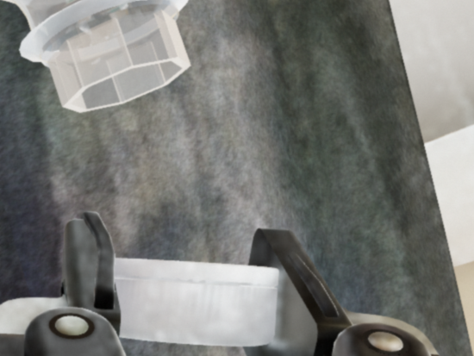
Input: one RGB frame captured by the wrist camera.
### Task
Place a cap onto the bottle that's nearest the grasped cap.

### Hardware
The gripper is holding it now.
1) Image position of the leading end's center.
[188, 263]
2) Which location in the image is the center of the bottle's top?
[127, 86]
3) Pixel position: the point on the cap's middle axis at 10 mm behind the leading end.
[184, 325]
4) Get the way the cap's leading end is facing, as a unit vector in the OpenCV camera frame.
[0.06, -1.00, 0.02]
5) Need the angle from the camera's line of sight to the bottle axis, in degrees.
76 degrees
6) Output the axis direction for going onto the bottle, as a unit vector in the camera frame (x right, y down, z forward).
[-0.31, -0.94, 0.11]
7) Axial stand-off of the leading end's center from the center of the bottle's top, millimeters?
32.9 mm
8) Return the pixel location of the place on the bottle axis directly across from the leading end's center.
[188, 265]
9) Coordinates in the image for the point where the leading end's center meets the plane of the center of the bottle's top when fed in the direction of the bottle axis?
[124, 75]
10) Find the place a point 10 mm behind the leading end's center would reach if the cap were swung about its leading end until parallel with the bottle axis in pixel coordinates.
[208, 322]
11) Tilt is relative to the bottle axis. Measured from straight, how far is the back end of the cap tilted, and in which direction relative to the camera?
2°, away from the camera
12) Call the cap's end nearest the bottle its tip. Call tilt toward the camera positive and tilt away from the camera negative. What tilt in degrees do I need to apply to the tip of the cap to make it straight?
-2°
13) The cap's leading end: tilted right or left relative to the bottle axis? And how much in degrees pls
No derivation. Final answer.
right, 22 degrees
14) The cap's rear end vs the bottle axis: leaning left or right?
left
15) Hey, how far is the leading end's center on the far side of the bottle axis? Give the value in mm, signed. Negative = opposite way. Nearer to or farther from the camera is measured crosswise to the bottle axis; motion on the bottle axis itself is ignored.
-7.5
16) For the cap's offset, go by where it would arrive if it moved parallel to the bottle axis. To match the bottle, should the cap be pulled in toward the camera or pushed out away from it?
Pushed out
